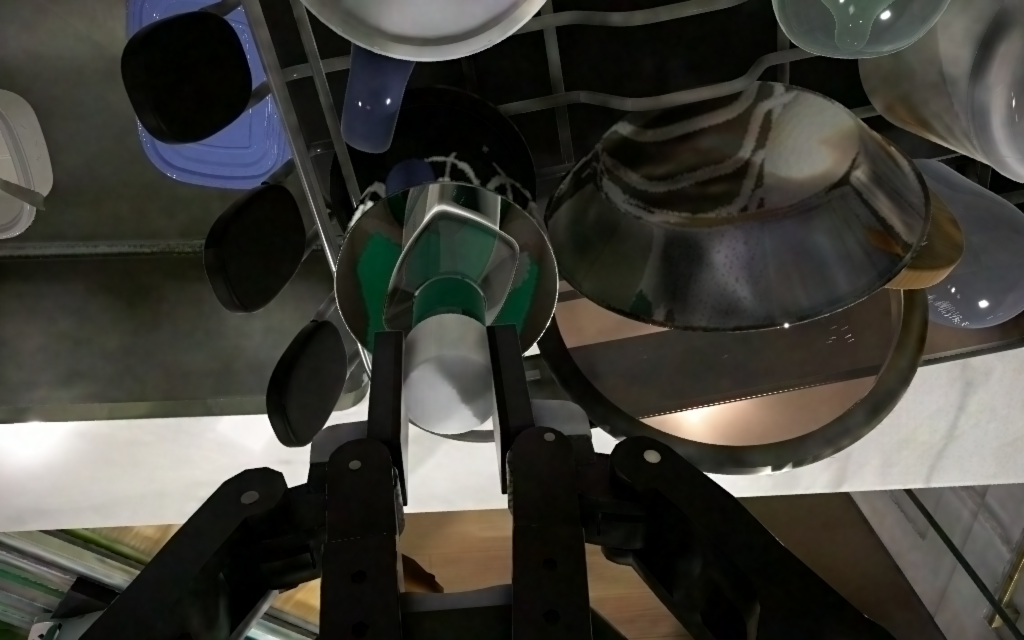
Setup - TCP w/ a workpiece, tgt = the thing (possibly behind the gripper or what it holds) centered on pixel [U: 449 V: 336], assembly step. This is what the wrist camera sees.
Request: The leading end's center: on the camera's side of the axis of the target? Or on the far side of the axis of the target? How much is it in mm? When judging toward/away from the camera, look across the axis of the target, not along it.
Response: 3.3 mm to the camera's side
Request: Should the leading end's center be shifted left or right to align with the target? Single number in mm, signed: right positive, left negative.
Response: -0.2
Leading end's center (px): (449, 353)
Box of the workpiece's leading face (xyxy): [403, 313, 496, 391]
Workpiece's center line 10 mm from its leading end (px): (450, 376)
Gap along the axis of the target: 13.7 mm
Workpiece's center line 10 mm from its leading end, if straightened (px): (450, 375)
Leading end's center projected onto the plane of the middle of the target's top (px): (449, 326)
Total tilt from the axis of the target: 1.1°
